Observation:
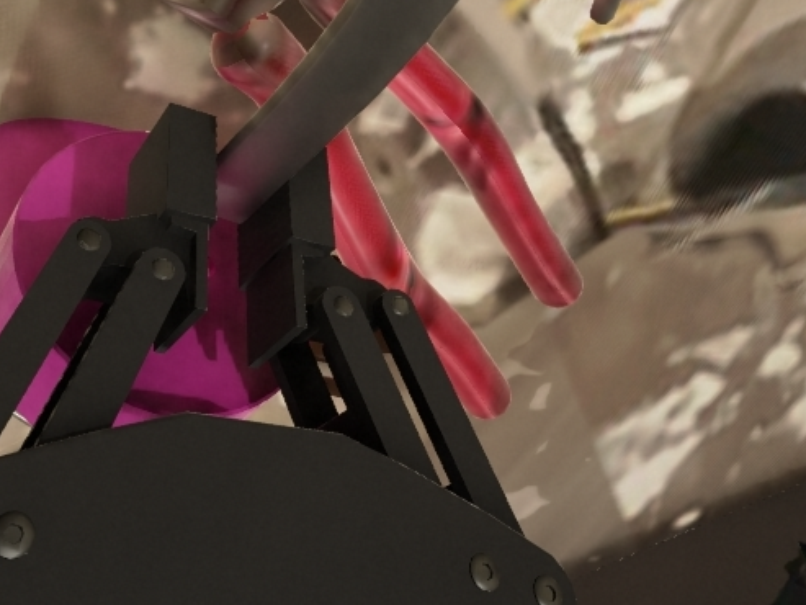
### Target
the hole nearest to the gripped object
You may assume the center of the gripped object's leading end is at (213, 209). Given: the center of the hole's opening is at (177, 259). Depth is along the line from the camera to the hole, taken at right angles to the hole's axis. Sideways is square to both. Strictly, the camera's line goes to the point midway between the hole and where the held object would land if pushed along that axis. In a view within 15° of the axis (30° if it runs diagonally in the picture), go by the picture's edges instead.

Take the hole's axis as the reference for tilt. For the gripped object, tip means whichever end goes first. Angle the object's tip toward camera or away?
toward

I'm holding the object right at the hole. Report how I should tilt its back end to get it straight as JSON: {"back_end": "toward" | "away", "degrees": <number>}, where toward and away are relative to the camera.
{"back_end": "away", "degrees": 7}

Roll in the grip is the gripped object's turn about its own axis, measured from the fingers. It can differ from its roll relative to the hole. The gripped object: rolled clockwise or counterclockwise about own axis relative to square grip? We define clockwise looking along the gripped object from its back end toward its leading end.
clockwise

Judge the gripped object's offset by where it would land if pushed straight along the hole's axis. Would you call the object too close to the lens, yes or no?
No

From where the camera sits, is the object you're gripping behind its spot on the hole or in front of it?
Behind

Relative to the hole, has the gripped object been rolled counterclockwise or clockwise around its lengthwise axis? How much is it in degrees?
clockwise, 2°

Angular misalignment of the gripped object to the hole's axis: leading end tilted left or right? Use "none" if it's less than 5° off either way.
none

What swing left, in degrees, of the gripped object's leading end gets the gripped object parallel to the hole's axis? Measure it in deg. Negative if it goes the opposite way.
0

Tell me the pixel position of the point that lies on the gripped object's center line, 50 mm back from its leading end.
(357, 25)

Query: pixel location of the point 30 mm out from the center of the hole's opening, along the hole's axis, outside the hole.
(256, 161)

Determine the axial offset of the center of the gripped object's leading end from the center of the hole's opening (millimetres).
12.4 mm

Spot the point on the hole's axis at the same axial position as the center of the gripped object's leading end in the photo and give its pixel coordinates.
(207, 222)

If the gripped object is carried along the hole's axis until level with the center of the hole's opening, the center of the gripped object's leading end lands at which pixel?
(183, 246)
